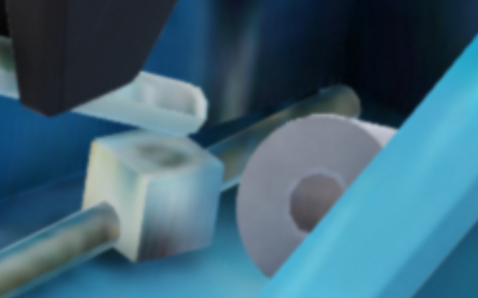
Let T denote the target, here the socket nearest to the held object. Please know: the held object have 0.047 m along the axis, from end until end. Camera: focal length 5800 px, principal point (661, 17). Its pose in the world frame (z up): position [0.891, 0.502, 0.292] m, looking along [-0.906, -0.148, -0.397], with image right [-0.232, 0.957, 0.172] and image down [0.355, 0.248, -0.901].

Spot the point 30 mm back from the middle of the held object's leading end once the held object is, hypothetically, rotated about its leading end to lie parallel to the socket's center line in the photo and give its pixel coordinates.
(44, 78)

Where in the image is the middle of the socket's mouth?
(317, 204)

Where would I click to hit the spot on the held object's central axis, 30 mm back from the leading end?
(42, 75)

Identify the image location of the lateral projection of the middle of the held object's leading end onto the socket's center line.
(173, 175)

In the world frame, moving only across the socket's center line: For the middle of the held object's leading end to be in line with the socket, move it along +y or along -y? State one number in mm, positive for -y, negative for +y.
-0.5

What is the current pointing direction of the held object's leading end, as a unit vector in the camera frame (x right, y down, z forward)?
[0.36, 0.12, 0.93]

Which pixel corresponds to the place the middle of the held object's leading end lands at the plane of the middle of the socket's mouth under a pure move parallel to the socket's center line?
(328, 142)

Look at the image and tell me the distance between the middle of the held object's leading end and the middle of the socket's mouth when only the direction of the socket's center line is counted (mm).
33.7 mm

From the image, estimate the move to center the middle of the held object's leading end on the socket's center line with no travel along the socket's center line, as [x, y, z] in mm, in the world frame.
[2.8, 0.5, -5.8]

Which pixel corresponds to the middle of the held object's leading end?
(185, 110)

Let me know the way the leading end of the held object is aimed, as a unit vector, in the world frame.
[-0.88, 0.24, -0.41]

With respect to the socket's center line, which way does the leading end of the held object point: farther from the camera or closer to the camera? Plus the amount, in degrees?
0 deg

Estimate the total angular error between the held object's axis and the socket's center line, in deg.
1 deg
